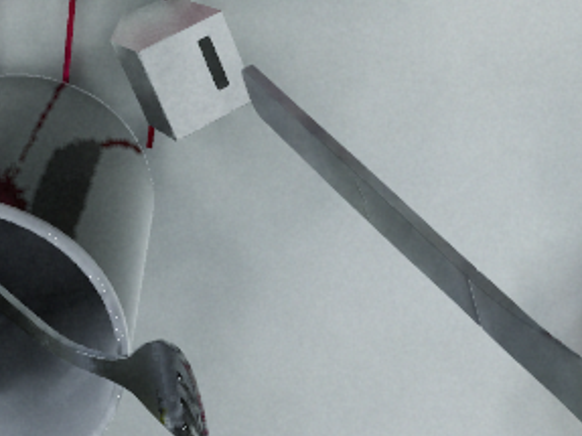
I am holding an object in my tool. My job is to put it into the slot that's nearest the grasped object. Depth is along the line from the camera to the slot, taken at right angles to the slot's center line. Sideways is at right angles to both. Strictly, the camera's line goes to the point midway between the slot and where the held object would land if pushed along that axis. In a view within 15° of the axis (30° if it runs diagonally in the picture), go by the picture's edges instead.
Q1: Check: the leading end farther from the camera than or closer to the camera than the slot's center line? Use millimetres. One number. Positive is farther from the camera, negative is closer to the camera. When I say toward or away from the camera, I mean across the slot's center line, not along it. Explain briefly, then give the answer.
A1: Leading end at [251, 86], slot at [213, 63]
Gap along the axis ≈ 30.8 mm
Pushed straight in, it lands at [207, 68]
Its miss has a component of 3.4 px closer to the camera
Scale that way ≈ 3.21 px/mm
Offset = 3.4 / 3.21 = 1.1 mm
Final answer: -1.1

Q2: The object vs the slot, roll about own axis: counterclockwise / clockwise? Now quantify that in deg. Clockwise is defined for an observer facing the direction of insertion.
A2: Clockwise, 1 deg

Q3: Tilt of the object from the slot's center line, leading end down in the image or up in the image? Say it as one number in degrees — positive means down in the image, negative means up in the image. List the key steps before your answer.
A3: Leading end at [251, 86]
50 mm back along its center line: [330, 158]
If it were straight, that would be at [342, 125]
The difference has a component of 35.5 px down in the image
At about 4.46 px/mm, that's 35.5 / 4.46 = 8.0 mm
Its tail end leans asin(8.0 / 50) = 9° that way, so its leading end points up in the image
Final answer: -9
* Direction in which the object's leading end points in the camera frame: [-0.44, -0.34, 0.83]
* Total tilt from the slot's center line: 9 deg
